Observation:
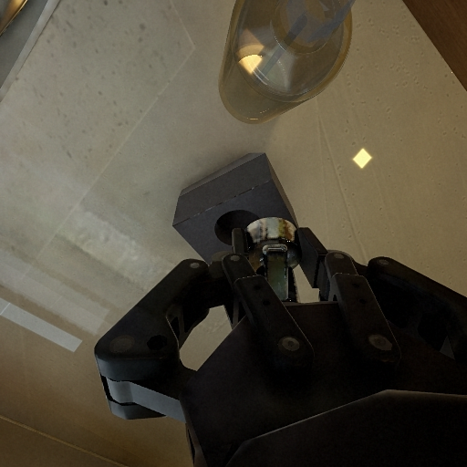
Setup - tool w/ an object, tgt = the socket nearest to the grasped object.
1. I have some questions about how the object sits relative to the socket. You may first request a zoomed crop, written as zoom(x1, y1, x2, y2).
zoom(160, 130, 350, 320)
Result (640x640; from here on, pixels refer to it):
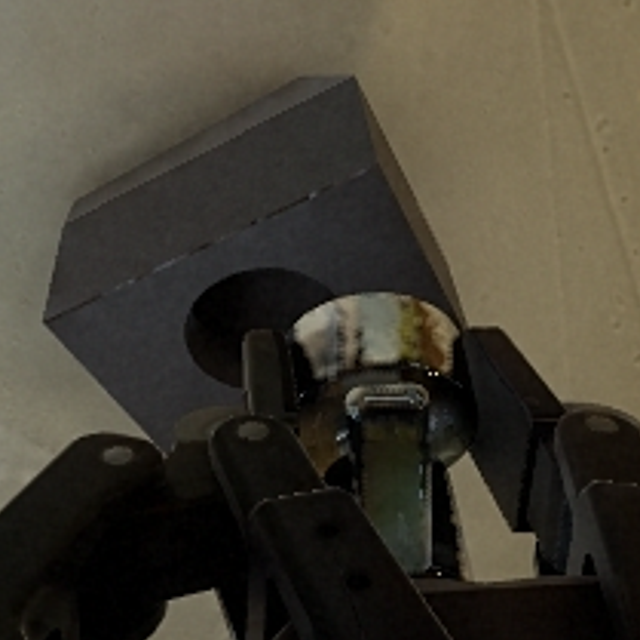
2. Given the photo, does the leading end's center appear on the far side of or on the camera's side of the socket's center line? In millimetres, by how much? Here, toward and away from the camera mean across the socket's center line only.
camera's side, 12 mm
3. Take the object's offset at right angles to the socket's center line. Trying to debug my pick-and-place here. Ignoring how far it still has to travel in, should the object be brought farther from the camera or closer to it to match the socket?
Farther
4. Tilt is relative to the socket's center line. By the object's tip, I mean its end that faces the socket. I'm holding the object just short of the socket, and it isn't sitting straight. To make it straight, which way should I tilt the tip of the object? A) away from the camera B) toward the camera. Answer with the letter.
A
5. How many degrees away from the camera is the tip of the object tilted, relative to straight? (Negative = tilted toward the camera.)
-3.8°
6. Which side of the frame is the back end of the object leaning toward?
Left
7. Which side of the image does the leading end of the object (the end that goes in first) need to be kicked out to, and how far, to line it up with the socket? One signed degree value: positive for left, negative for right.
2.8°
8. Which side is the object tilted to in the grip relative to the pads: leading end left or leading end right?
right
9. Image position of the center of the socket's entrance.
(265,333)
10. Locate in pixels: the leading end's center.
(368,357)
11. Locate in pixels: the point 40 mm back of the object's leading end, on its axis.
(389,535)
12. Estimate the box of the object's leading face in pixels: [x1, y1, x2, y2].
[276, 289, 462, 416]
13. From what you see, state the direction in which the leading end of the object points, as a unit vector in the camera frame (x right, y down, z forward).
[0.01, -0.72, 0.69]
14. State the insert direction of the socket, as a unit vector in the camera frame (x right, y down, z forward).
[-0.03, -0.67, 0.74]
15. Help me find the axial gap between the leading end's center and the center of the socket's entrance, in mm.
25 mm
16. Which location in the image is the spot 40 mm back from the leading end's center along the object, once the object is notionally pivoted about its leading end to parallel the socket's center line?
(400,525)
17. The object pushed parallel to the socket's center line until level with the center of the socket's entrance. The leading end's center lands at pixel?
(353,278)
